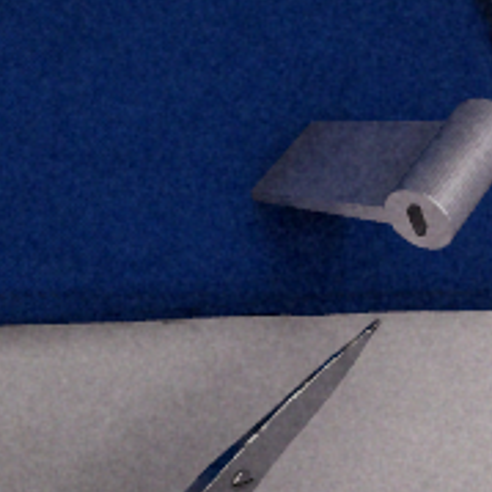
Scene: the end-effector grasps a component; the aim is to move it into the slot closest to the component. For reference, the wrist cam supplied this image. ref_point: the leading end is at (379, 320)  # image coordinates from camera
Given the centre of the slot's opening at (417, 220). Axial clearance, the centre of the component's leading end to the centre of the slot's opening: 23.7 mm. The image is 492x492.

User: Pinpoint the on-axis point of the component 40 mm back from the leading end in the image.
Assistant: (258, 451)
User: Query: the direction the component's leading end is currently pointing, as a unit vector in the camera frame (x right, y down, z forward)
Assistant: [0.67, -0.71, 0.24]
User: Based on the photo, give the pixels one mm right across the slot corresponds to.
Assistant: 4.4
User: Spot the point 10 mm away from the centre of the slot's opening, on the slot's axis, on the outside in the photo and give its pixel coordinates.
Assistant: (394, 252)
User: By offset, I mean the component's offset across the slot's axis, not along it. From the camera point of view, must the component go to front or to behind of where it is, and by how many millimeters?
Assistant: To front, 4 mm
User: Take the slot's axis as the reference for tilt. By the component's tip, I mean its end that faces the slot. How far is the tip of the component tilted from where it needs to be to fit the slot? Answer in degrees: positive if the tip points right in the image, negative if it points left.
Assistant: +6°
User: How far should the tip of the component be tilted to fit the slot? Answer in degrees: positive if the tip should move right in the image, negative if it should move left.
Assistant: -6°
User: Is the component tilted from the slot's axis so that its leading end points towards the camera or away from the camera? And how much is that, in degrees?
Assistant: Towards, 2 deg
